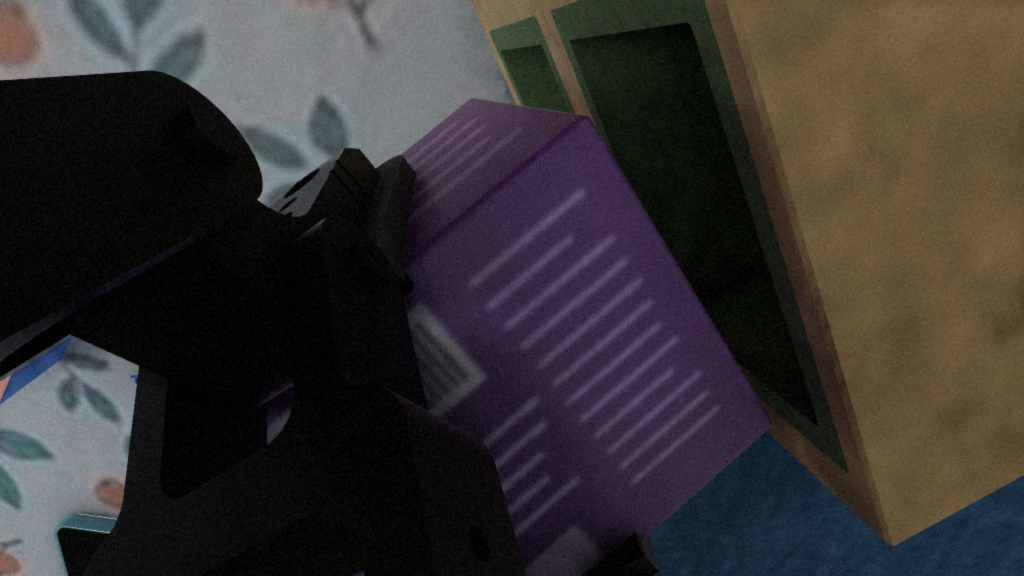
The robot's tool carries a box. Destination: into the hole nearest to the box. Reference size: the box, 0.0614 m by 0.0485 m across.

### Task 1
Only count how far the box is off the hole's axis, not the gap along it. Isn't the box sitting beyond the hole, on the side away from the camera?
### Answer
Yes
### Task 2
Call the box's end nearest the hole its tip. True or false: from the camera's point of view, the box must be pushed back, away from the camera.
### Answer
False
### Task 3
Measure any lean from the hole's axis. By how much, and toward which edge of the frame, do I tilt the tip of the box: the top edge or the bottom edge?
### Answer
12° toward the bottom edge
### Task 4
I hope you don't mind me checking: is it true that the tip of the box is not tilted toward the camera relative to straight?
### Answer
Yes
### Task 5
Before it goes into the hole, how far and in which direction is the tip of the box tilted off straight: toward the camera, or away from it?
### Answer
2° away from the camera
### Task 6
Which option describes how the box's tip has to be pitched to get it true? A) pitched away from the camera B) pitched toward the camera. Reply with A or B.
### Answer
B
